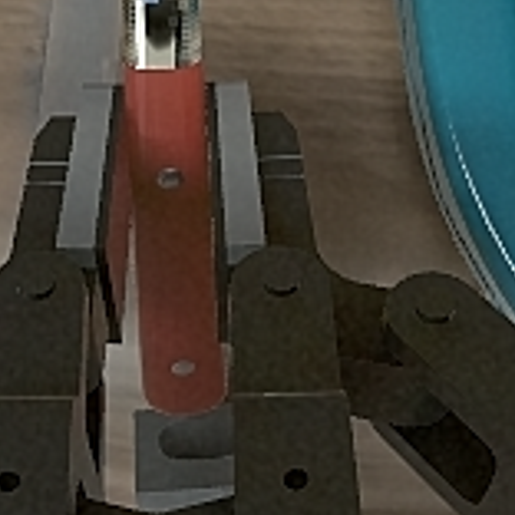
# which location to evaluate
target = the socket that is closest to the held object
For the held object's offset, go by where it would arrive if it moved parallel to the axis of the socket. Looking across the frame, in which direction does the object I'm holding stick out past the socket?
To the left.
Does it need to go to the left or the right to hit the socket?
right
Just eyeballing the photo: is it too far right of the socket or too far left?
It's too far left.
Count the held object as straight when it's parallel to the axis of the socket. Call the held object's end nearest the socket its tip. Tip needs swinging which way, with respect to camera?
Toward the camera.
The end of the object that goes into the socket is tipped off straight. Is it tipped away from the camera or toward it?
away
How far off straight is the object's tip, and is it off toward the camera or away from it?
4.6°, away from the camera
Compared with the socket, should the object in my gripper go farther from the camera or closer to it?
It should go closer to the camera.
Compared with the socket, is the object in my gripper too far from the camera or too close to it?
It's too far from the camera.
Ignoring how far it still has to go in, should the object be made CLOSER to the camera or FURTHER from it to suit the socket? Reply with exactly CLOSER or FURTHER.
CLOSER
